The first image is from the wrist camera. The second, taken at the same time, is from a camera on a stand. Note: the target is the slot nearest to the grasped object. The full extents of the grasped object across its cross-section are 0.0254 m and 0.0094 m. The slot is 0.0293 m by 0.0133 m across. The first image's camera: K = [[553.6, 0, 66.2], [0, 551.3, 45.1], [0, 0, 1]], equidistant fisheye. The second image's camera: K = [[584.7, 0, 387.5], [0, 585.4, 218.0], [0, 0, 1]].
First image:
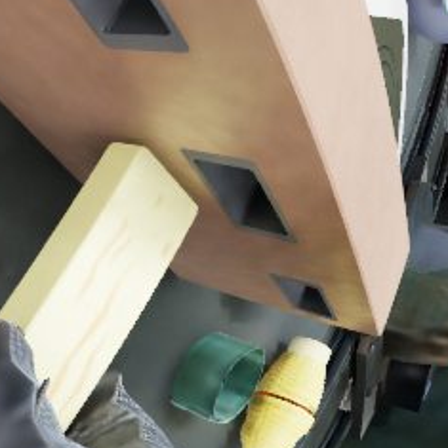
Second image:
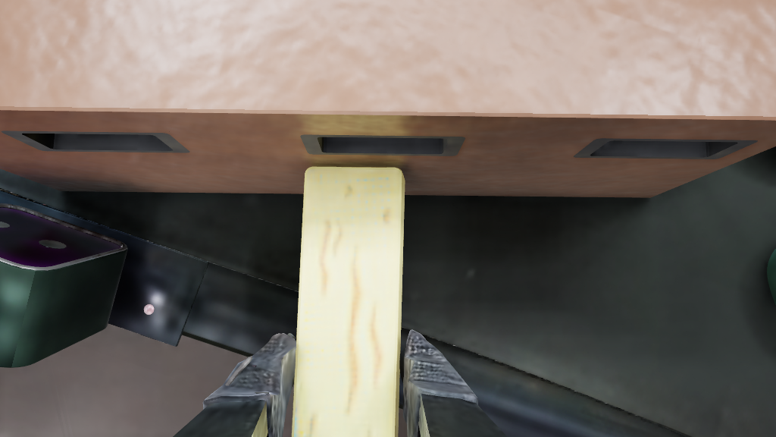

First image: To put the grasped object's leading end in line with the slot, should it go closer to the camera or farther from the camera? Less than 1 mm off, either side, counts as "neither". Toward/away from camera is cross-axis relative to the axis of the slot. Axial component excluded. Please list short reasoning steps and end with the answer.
The first image: leading end at (158, 174), slot at (244, 200)
The second image: leading end at (356, 170), slot at (382, 146)
Let g be the gap along the axis, d the offset away from the first image's camera, and s the offset to the right in the first image
s ≈ -18.8 mm
In the first image it looks 2.2 mm out along the axis: 0.94 g + 0.35 d + 0.03 s = 2.2
In the second image it looks -7.0 mm across the axis (right is positive): 0.84 d + 0.54 s = -7.0
Solving: g = 1.5 mm, d = 3.8 mm
Answer: Closer
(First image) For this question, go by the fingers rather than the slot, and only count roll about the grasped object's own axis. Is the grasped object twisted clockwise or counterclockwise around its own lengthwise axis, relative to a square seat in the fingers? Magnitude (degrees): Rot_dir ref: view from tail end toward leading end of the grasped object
8 deg counterclockwise
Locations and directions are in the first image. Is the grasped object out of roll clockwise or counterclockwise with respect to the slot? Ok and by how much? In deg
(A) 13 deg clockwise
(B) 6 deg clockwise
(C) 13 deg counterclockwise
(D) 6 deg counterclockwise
D
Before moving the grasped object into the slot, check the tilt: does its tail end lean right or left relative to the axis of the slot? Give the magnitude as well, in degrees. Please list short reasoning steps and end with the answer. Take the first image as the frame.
Leading end at (158, 174)
30 mm back along its center line: (86, 295)
If it were straight, that would be at (90, 297)
The difference has a component of 4.6 px left
At about 4.96 px/mm, that's 4.6 / 4.96 = 0.9 mm
Its tail end leans asin(0.9 / 30) = 2° that way, so its leading end points right
Answer: 2 deg left
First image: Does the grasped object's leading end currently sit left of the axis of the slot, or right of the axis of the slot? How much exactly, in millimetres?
18.8 mm left
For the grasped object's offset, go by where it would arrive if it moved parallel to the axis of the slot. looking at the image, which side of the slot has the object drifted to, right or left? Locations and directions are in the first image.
left
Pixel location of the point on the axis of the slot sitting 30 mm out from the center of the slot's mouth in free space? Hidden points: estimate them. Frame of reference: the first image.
(180, 332)
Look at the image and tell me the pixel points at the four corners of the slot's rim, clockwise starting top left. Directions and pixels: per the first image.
(191, 158), (252, 169), (289, 236), (237, 224)
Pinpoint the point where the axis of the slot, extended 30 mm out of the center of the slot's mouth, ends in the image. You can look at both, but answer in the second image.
(381, 275)
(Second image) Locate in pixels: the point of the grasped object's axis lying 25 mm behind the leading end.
(352, 265)
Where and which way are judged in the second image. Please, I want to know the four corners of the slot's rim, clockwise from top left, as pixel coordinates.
(316, 136), (449, 138), (442, 154), (322, 152)
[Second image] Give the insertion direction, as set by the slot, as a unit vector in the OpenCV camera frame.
[0.01, -0.99, 0.15]
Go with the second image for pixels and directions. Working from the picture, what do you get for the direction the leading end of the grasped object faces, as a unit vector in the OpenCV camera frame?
[0.03, -0.99, 0.13]
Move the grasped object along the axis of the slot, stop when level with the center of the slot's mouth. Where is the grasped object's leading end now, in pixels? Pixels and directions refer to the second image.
(356, 164)
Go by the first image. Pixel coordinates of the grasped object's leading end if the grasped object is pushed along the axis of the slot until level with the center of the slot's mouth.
(161, 169)
